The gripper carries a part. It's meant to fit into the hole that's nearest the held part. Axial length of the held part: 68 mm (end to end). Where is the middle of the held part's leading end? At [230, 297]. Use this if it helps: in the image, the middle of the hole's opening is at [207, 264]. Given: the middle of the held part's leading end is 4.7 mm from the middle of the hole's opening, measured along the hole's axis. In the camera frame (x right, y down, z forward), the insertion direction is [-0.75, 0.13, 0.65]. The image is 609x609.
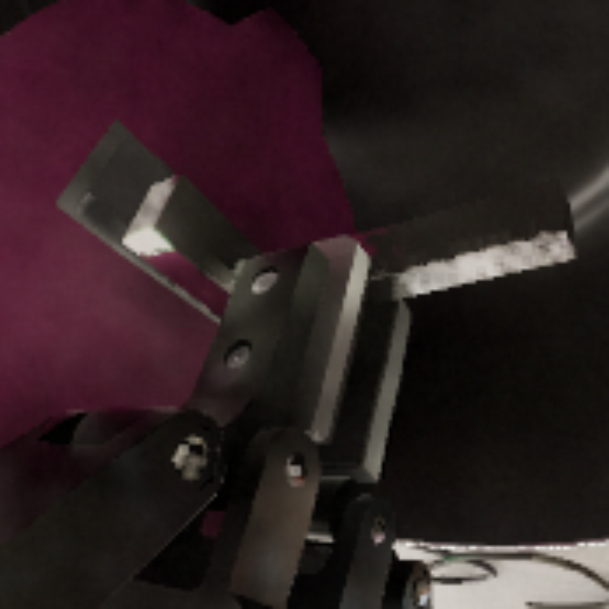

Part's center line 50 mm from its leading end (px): [462, 229]
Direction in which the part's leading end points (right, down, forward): [-0.79, 0.24, 0.56]
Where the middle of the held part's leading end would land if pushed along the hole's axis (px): [213, 299]
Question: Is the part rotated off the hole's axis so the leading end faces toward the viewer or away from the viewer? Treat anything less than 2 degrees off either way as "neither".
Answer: Toward
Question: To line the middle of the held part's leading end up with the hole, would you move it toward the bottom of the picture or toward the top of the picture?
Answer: Up
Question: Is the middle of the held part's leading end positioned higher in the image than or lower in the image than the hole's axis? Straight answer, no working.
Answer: Lower
